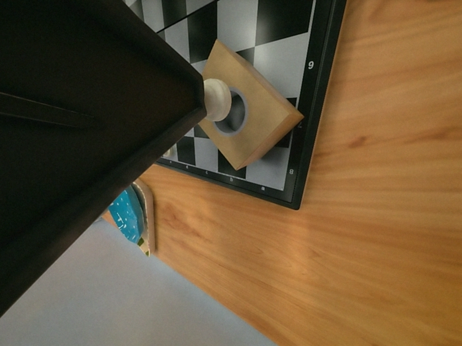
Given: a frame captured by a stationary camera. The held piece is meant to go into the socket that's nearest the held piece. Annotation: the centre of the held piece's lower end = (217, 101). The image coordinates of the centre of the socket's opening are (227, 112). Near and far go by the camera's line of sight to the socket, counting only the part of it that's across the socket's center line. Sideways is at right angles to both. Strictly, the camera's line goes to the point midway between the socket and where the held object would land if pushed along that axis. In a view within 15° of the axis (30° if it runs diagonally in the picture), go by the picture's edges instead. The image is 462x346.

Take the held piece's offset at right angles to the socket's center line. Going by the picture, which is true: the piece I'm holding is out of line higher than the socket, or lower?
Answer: higher

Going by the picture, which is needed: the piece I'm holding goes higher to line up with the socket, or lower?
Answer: lower

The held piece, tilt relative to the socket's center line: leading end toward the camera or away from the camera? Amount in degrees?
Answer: 2° toward

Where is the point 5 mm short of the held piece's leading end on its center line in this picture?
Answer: (209, 100)

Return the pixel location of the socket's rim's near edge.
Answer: (244, 115)

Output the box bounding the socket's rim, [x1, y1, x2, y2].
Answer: [212, 90, 245, 133]

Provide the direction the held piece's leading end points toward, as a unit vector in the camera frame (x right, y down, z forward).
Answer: [0.60, -0.31, 0.74]

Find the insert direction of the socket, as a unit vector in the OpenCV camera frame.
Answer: [0.56, -0.27, 0.78]

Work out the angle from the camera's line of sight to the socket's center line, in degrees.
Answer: 36

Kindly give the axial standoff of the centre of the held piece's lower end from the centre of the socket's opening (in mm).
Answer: 8.6

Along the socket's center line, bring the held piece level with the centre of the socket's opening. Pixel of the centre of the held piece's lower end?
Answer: (227, 103)
